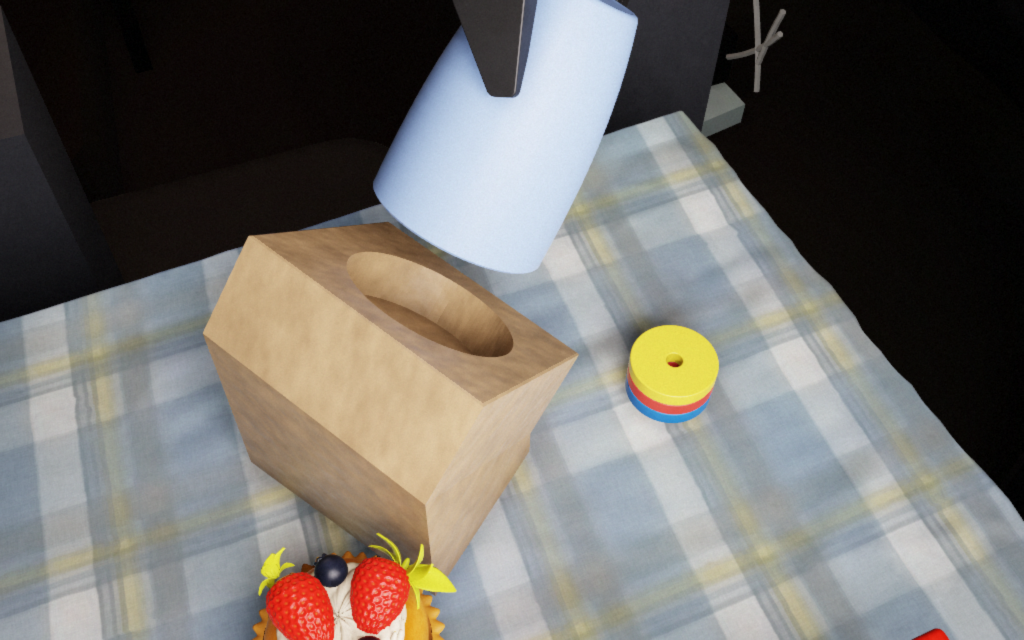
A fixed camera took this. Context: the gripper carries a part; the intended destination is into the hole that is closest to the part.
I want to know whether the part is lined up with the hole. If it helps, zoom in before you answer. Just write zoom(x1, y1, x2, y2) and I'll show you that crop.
zoom(70, 0, 670, 600)
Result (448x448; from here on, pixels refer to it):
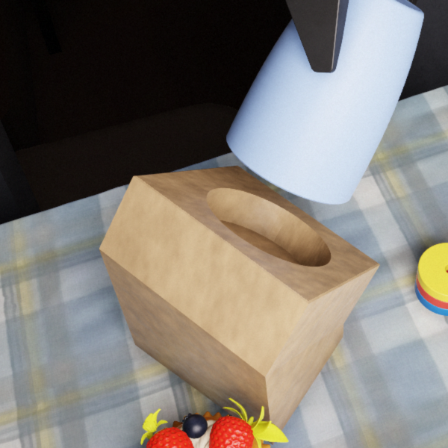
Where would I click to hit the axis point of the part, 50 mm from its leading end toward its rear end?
(330, 87)
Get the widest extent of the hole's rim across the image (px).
139 px
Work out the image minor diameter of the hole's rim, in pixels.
47 px
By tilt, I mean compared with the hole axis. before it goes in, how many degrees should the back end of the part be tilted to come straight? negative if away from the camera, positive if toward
-3°
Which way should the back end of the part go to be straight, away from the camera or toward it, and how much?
Away from the camera, 3 degrees.
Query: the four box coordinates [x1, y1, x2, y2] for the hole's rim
[206, 188, 330, 266]
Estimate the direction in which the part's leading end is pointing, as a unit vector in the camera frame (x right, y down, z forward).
[-0.46, 0.81, 0.37]
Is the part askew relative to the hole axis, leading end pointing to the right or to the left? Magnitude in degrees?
Right, 1°
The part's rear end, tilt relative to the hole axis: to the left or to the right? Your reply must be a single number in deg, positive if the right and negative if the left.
-1
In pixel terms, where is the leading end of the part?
(289, 166)
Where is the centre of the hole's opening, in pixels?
(270, 225)
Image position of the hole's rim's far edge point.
(280, 206)
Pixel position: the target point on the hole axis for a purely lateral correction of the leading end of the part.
(297, 176)
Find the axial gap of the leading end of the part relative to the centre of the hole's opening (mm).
32.4 mm
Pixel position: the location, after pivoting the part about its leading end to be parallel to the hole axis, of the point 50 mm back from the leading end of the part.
(332, 87)
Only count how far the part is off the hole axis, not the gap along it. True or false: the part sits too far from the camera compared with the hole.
True
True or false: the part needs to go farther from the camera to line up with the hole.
False
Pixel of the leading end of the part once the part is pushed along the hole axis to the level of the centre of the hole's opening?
(262, 215)
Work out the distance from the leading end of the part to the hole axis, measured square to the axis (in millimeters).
11.1 mm
